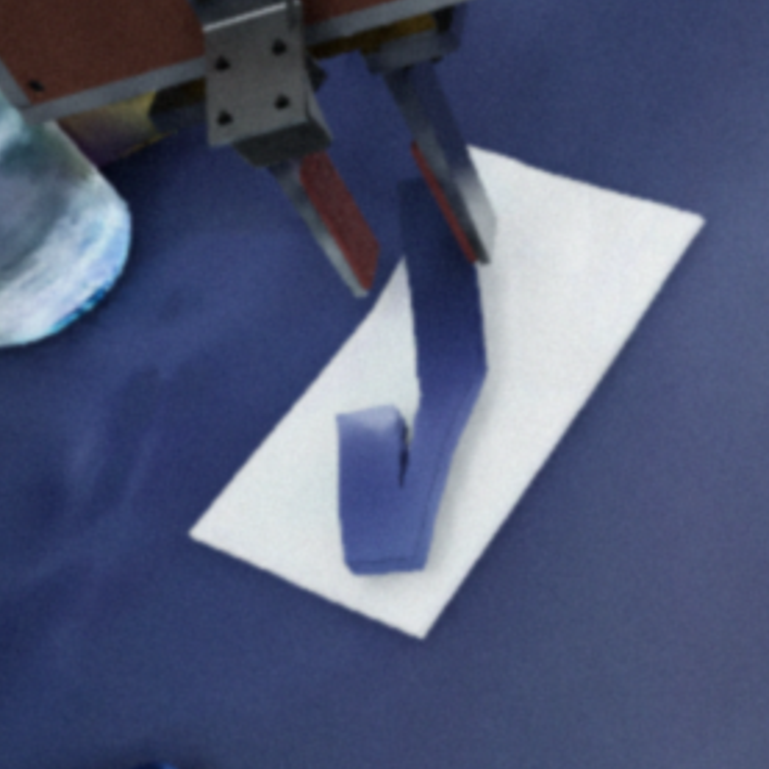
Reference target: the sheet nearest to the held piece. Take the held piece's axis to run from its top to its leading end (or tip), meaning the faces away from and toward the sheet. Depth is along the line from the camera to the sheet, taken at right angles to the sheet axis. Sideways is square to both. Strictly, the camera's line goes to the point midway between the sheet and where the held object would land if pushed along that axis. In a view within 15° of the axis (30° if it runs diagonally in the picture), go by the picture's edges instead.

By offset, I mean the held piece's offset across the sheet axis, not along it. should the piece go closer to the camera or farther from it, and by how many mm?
farther from the camera, 5.4 mm

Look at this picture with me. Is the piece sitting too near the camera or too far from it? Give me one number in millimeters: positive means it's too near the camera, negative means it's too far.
+5.4 mm

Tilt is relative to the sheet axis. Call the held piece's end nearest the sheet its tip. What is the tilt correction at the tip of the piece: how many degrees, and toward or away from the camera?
3° toward the camera

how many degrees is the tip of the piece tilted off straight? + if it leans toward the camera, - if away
-3°

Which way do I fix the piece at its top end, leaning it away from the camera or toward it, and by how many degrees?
Away from the camera, 3°

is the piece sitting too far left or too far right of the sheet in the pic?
too far left

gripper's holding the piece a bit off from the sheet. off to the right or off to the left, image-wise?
to the left

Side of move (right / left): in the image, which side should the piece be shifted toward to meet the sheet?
Right
